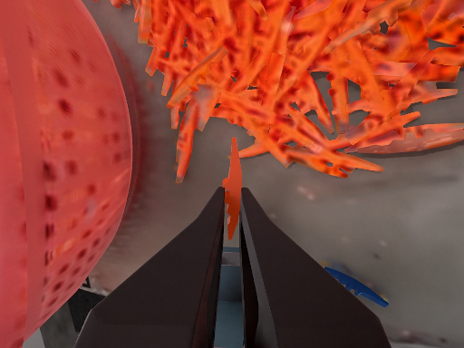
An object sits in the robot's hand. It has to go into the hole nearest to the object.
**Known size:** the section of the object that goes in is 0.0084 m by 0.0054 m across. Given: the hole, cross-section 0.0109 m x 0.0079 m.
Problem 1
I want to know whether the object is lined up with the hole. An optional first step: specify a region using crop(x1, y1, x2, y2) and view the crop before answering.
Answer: crop(180, 160, 300, 280)
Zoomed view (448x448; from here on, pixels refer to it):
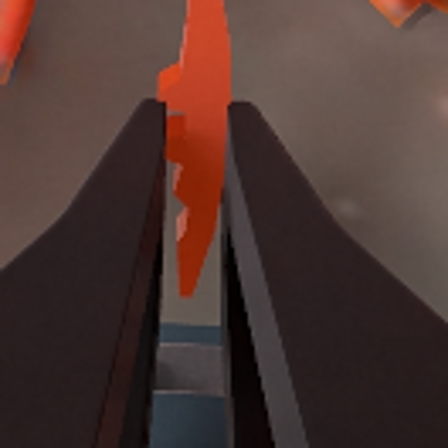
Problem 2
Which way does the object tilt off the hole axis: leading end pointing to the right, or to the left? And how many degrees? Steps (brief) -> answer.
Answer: Leading end at [186, 284]
30 mm back along its center line: [199, 71]
If it were straight, that would be at [196, 92]
The difference has a component of 1.8 px to the right
At about 8.8 px/mm, that's 1.8 / 8.8 = 0.2 mm
Its rear end leans asin(0.2 / 30) = 0° that way
Answer: 0°
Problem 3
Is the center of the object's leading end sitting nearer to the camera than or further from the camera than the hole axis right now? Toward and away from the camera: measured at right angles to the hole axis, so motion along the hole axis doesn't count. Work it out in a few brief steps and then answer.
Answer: Leading end at [186, 284], hole at [183, 368]
Gap along the axis ≈ 18.6 mm
Pushed straight in, it lands at [180, 379]
Its miss has a component of 11.6 px nearer to the camera
Scale that way ≈ 5.87 px/mm
Offset = 11.6 / 5.87 = 2.0 mm
Answer: nearer
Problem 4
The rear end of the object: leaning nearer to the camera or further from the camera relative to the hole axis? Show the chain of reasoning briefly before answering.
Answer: If it were straight, the object would be seen about 44° from end-on
It's seen about 53° from end-on
Its rear end leans 53 - 44 = 9° further from the camera, so its leading end points nearer to the camera
Answer: further
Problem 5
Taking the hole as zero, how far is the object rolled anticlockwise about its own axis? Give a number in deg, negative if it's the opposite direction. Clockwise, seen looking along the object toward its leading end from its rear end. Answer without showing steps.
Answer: 2
